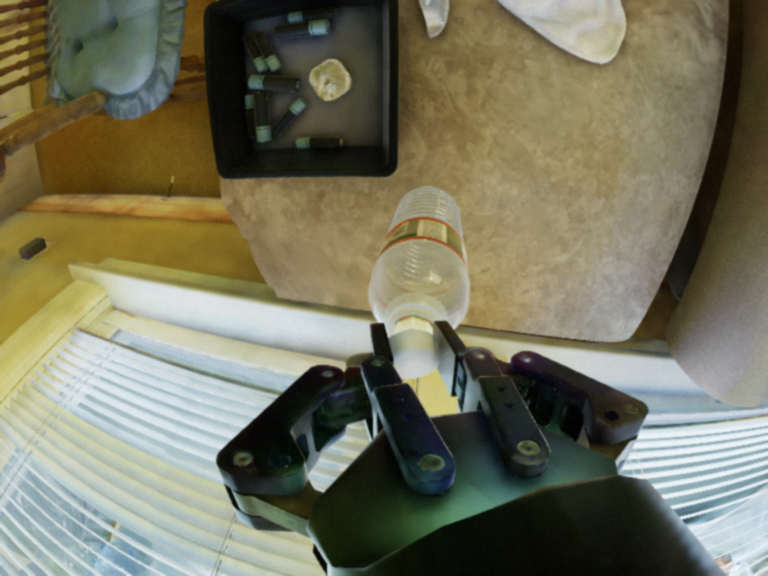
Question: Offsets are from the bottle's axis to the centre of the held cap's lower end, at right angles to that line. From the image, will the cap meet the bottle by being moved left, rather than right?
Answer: No

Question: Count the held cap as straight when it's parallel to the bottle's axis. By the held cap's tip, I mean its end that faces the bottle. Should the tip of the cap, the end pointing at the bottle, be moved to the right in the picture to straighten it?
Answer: Yes

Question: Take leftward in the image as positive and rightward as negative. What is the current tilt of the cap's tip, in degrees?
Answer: 14°

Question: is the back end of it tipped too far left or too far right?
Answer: right

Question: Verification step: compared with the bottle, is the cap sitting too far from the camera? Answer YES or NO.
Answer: NO

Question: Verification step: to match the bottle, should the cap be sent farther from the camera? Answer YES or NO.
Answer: YES

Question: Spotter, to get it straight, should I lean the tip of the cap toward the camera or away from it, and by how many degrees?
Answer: Away from the camera, 11°

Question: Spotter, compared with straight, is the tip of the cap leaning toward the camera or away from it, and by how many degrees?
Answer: Toward the camera, 11°

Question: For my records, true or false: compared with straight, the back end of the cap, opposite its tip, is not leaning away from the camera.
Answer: False
